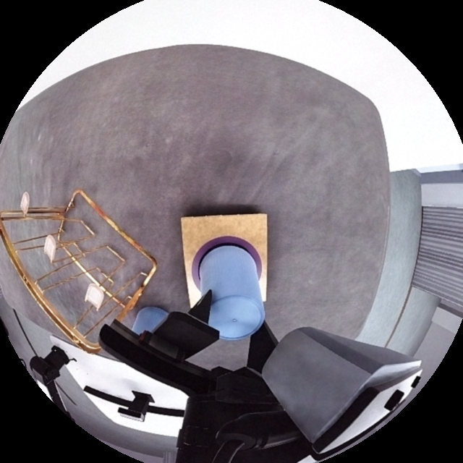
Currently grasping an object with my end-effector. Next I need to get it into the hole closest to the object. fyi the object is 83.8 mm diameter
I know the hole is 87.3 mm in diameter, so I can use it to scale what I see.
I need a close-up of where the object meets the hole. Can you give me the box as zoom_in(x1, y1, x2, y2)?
zoom_in(160, 200, 300, 340)
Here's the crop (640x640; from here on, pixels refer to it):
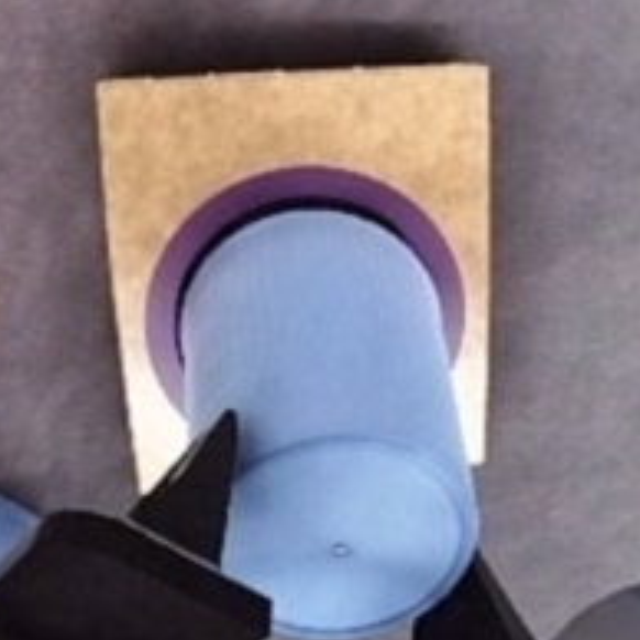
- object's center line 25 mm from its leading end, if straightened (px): [320, 363]
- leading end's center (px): [311, 333]
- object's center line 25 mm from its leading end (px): [316, 369]

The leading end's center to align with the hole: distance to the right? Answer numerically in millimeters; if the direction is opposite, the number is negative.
0
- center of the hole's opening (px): [308, 327]
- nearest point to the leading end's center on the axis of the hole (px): [309, 331]
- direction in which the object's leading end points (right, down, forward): [-0.07, -0.19, 0.98]

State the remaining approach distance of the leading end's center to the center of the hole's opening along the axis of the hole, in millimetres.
Unclear from this far: roughly 0 to 11 mm. A closer look would settle it.
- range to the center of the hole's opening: 25.5 cm

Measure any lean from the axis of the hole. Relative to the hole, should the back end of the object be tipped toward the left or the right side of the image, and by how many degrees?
Toward the right side, 4 degrees
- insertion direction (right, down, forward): [-0.13, -0.12, 0.98]
